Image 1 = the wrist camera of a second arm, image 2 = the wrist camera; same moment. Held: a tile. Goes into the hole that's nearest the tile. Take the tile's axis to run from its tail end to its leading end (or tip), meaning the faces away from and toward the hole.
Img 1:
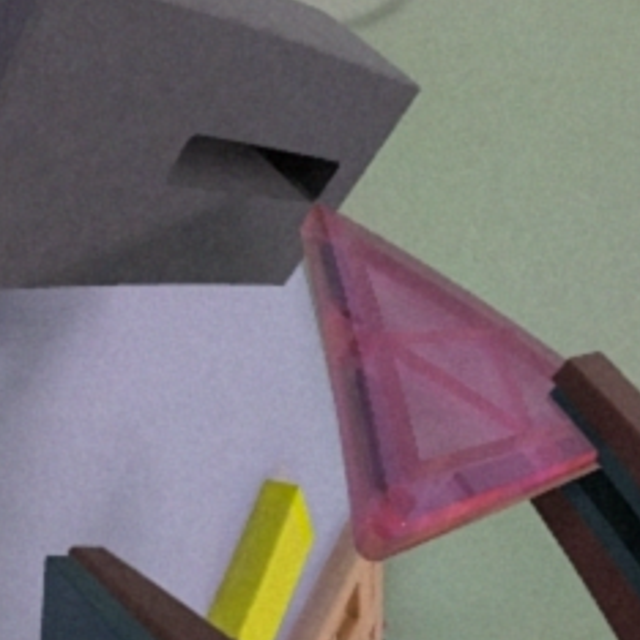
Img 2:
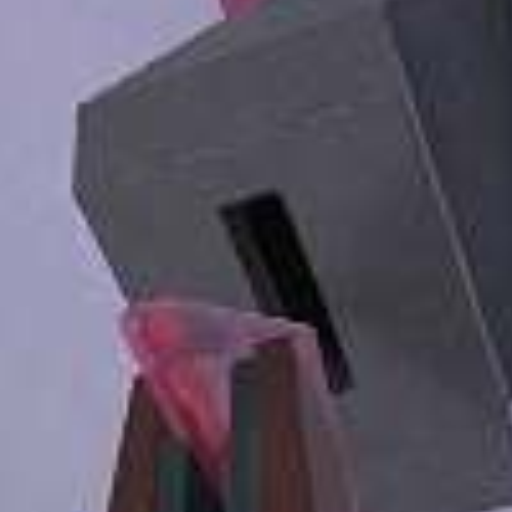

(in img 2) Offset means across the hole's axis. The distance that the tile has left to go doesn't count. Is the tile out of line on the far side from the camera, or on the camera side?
On the camera side, 2 mm.

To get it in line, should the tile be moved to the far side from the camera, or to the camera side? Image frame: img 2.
To the far side from the camera, 2 mm.

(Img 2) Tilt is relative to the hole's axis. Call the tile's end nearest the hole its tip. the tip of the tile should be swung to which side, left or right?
left

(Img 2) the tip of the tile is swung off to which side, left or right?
right

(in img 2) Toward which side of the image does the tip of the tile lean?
Right
